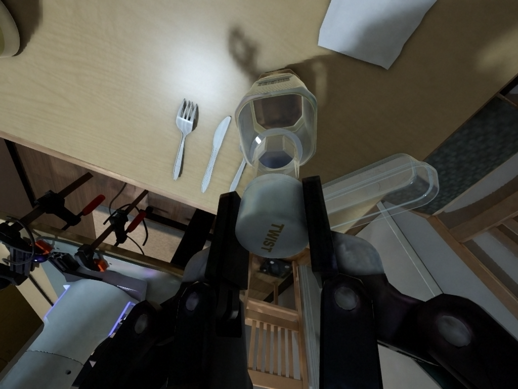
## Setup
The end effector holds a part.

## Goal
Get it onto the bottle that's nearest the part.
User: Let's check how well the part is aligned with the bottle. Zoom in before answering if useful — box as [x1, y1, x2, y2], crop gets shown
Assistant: [190, 110, 340, 260]
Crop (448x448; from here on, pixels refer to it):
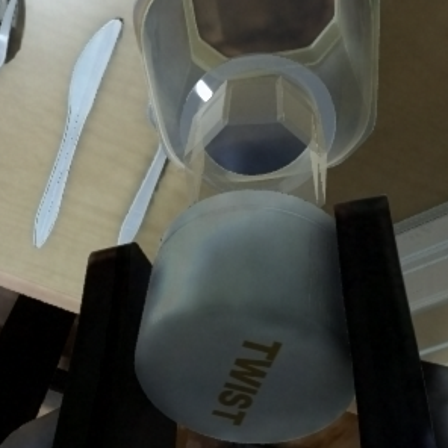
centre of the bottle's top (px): (255, 181)
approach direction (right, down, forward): [0.08, -0.60, 0.80]
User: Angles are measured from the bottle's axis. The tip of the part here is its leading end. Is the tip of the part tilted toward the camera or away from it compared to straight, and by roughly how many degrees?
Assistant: Toward the camera, 3°
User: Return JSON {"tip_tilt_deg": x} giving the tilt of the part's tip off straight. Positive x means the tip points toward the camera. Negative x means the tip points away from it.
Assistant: {"tip_tilt_deg": 3}
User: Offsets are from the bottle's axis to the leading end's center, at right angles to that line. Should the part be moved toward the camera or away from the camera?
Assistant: toward the camera
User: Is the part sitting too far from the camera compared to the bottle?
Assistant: Yes
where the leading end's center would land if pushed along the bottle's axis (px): (255, 209)
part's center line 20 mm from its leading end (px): (243, 374)
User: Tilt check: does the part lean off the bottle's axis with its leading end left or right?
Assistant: right
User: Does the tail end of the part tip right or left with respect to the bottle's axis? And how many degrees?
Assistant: left, 3°
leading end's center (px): (253, 273)
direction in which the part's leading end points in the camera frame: [0.13, -0.64, 0.75]
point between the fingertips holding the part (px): (247, 260)
